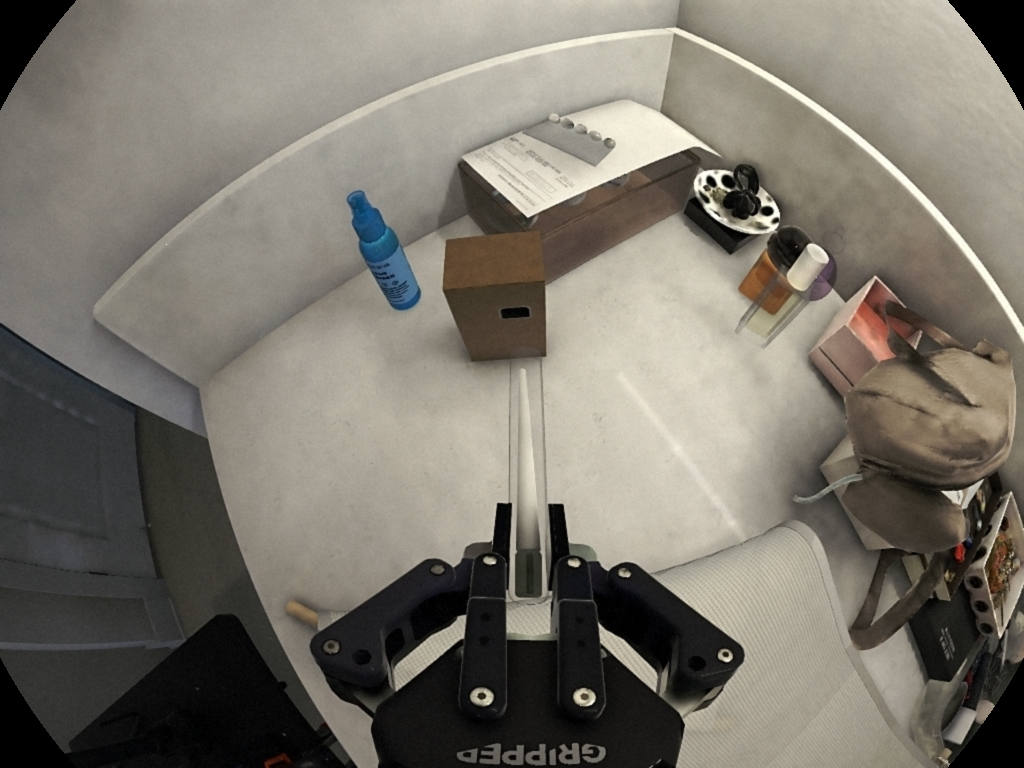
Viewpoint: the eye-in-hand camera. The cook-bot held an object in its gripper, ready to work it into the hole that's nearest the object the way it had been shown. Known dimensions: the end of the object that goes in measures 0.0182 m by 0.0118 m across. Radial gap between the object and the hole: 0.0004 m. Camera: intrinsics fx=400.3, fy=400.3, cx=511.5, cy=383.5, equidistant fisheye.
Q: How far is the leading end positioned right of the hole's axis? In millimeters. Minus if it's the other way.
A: 5
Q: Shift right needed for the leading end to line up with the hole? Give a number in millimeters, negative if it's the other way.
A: -5
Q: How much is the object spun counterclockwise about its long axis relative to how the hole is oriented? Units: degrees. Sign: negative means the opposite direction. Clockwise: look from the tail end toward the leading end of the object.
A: -10
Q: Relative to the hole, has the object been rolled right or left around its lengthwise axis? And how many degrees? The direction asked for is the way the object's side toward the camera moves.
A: right, 10°
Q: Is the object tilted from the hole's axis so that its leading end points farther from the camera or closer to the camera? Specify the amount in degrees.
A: farther, 11°
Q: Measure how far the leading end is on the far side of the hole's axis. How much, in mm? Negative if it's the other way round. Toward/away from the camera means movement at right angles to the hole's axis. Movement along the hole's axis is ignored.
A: -8
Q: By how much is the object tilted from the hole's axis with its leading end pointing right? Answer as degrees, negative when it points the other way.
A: 2
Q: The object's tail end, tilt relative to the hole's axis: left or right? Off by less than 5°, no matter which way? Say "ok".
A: ok
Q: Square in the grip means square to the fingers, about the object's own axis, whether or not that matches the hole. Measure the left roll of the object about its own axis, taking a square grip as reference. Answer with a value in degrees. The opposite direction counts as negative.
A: -4
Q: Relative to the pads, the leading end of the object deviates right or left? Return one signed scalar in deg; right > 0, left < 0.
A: -3
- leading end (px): (525, 350)
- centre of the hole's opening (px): (515, 312)
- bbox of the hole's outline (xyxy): [499, 306, 529, 319]
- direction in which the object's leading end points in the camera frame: [0.00, -0.84, 0.55]
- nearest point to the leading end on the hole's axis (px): (517, 357)
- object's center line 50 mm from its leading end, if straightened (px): (529, 432)
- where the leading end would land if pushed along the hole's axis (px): (522, 305)
